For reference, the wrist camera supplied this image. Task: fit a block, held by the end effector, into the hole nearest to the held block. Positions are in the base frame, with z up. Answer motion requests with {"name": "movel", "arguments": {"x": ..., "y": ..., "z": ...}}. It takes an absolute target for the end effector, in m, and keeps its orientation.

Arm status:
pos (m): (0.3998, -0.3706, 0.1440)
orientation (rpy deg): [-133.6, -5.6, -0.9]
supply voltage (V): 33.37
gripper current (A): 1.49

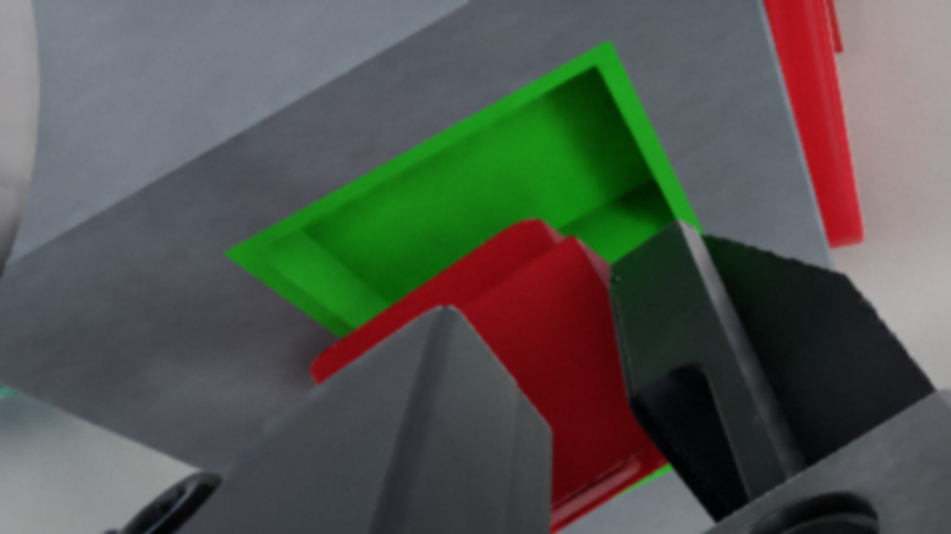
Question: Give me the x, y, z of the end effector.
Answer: (0.3998, -0.3706, 0.1440)
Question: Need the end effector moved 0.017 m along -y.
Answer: {"name": "movel", "arguments": {"x": 0.3998, "y": -0.3876, "z": 0.1440}}
